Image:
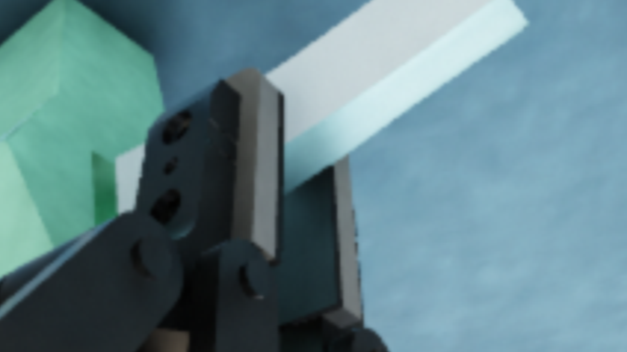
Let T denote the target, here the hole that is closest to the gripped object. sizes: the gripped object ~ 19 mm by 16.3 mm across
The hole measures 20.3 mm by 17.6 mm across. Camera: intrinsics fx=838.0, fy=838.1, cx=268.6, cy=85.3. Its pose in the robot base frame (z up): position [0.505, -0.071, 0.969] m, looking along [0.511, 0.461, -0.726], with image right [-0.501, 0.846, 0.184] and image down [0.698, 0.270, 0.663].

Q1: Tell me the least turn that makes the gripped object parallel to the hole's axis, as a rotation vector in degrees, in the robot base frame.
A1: [0, 1, 1]
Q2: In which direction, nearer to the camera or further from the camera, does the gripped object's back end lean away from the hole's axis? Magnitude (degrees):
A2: Further, 2 deg
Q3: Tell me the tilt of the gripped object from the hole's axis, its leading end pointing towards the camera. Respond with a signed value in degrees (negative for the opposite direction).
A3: 2
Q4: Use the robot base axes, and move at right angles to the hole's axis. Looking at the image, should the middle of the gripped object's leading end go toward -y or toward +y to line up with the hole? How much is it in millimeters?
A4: -y, 1.0 mm
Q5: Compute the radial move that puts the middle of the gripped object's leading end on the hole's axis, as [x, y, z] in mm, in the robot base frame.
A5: [-0.4, -1.0, -3.7]
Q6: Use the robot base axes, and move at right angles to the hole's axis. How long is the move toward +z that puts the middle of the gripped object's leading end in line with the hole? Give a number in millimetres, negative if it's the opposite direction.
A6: -3.7
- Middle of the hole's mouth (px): [127, 208]
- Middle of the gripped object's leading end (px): [148, 214]
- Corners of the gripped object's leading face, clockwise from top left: [115, 158], [173, 197], [181, 271], [118, 232]
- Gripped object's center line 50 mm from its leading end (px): [360, 61]
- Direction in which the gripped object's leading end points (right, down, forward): [-0.77, 0.57, 0.29]
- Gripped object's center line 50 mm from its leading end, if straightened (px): [360, 63]
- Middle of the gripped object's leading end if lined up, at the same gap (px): [142, 196]
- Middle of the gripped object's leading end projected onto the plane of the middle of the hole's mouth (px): [132, 225]
